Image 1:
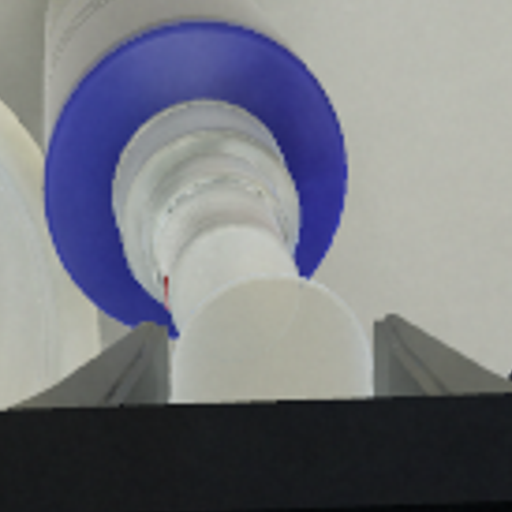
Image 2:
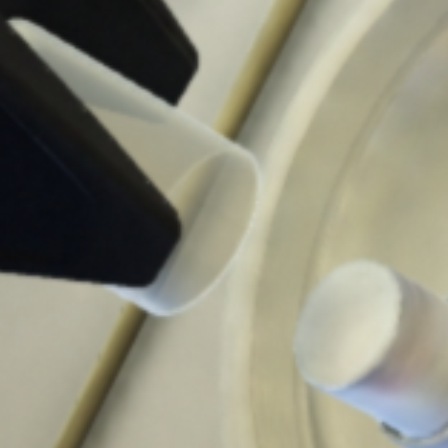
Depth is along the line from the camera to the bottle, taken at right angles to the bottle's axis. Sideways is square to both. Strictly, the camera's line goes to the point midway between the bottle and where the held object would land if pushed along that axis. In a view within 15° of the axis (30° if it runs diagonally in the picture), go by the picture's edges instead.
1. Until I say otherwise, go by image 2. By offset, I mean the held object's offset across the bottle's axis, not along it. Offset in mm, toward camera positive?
2 mm

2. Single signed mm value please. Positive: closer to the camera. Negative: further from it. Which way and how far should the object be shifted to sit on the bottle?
-2

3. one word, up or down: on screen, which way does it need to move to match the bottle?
down

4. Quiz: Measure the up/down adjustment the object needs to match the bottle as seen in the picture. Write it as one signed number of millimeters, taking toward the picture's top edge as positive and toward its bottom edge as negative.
-1 mm

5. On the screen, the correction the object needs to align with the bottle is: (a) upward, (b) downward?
(b) downward

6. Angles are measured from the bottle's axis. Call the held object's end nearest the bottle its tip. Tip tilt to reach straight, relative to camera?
11° away from the camera.
